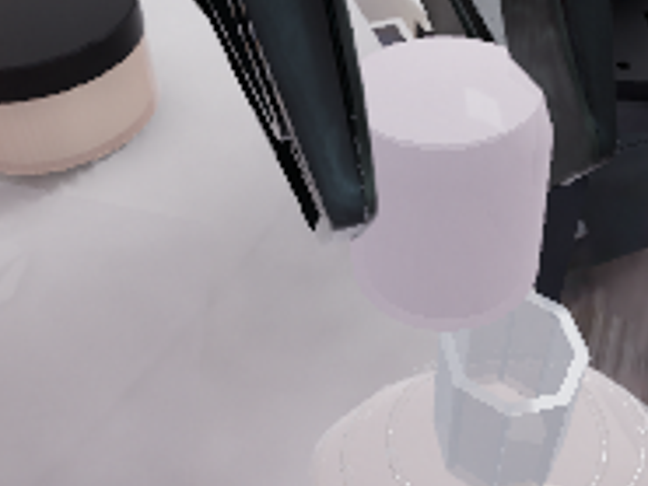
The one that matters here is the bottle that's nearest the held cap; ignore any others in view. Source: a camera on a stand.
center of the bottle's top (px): (513, 344)
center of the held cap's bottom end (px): (444, 254)
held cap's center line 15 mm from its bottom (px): (442, 149)
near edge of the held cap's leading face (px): (429, 330)
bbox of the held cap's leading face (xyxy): [352, 192, 538, 331]
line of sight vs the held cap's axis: 44 degrees
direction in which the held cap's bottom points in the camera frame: [0.05, 0.84, 0.53]
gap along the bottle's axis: 7.1 mm
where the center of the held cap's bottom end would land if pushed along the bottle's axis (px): (441, 292)
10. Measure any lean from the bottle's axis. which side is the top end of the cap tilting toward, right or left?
left
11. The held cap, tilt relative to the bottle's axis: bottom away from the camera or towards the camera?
towards
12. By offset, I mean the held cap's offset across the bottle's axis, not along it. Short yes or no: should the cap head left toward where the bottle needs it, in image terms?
No
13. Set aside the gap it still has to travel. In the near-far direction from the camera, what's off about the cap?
It's too far from the camera.
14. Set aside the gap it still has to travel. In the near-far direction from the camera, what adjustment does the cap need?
Move it nearer the camera.
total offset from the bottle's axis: 10.3 mm
